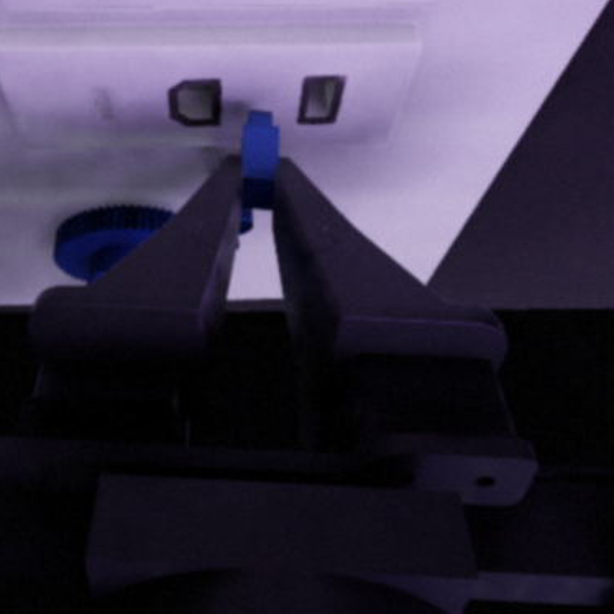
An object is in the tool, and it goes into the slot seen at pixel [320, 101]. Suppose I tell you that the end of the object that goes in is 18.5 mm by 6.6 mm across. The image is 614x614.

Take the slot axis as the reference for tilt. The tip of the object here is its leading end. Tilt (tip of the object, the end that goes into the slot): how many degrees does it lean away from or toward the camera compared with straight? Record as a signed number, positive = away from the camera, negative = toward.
24°
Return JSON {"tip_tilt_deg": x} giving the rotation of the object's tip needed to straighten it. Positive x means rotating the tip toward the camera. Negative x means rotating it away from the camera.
{"tip_tilt_deg": 24}
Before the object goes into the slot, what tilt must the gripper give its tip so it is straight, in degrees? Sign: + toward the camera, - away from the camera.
+24°
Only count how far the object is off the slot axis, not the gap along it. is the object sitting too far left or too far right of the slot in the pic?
too far left
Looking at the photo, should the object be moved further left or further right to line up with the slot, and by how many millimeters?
Further right, 19.4 mm
